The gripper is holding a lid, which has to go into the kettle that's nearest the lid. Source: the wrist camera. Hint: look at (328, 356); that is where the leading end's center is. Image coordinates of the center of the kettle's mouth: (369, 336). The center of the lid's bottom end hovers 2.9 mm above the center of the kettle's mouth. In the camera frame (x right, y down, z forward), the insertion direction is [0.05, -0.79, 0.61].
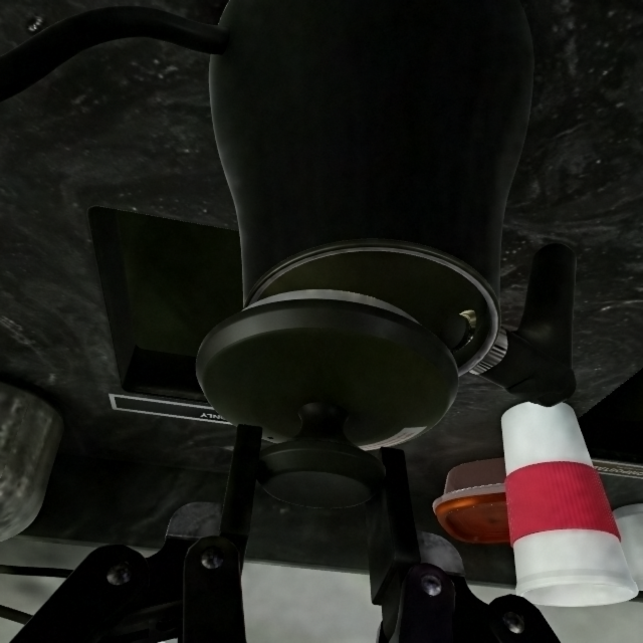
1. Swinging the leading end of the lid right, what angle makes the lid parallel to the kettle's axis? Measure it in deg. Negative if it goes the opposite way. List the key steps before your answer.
Leading end at (328, 356)
30 mm back along its center line: (321, 441)
If it were straight, that would be at (323, 440)
The difference has a component of 2.6 px left
At about 3.37 px/mm, that's 2.6 / 3.37 = 0.8 mm
Its rear end leans asin(0.8 / 30) = 2° that way, so its leading end points right
=> -2

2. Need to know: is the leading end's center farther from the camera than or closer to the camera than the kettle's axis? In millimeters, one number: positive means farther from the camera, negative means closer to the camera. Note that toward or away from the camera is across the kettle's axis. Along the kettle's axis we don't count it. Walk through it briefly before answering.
Leading end at (328, 356), kettle at (369, 336)
Gap along the axis ≈ 2.9 mm
Pushed straight in, it lands at (328, 348)
Its miss has a component of 13.6 px farther from the camera
Scale that way ≈ 1.77 px/mm
Offset = 13.6 / 1.77 = 7.7 mm
=> 7.7

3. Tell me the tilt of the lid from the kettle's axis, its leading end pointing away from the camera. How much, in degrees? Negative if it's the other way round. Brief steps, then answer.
If it were straight, the lid would be seen about 56° from end-on
It's seen about 57° from end-on
Its rear end leans 57 - 56 = 1° farther from the camera, so its leading end points closer to the camera
=> -1
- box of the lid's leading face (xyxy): [224, 288, 434, 405]
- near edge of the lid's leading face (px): (325, 288)
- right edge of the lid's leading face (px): (433, 361)
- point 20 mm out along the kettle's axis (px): (369, 390)
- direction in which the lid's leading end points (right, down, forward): [0.07, -0.80, 0.60]
